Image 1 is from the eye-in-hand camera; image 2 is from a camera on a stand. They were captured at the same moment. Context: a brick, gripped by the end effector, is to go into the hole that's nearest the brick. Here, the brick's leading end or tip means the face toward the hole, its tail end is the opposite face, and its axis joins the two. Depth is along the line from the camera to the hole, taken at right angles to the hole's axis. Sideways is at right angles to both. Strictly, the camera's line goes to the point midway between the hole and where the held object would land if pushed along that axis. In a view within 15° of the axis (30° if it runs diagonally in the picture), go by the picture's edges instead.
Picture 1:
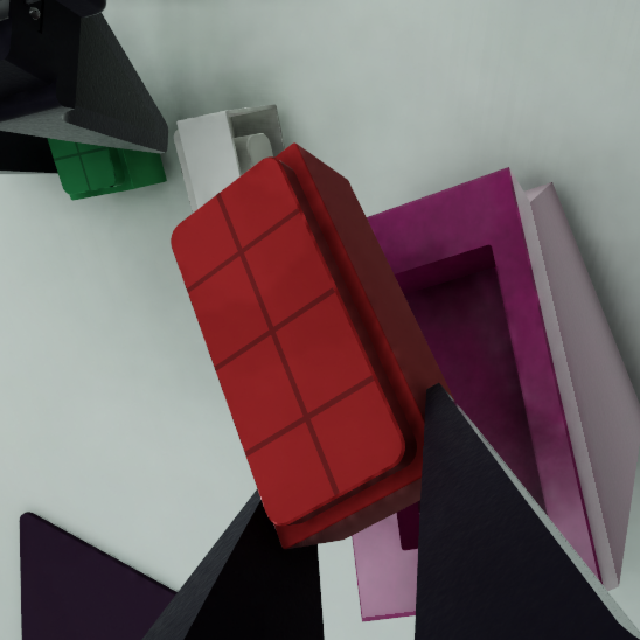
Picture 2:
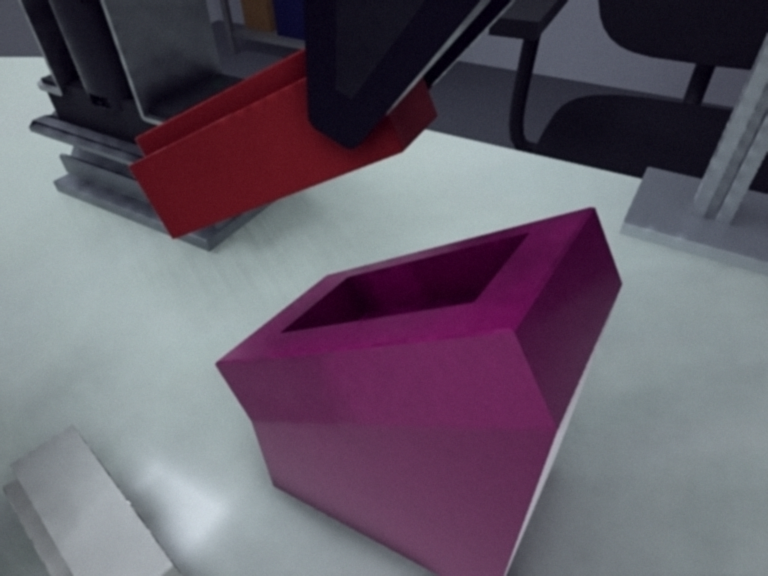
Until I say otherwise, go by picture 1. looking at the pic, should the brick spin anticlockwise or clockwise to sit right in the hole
clockwise
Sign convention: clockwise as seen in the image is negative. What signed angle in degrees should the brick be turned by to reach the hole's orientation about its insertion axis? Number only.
-15
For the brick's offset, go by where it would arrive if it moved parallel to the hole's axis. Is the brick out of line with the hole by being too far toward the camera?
No
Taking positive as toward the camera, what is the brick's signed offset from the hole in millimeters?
-9 mm
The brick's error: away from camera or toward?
Away from the camera.
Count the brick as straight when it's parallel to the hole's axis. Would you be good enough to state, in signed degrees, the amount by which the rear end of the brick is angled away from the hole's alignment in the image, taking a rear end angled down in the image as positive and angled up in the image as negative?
+5°
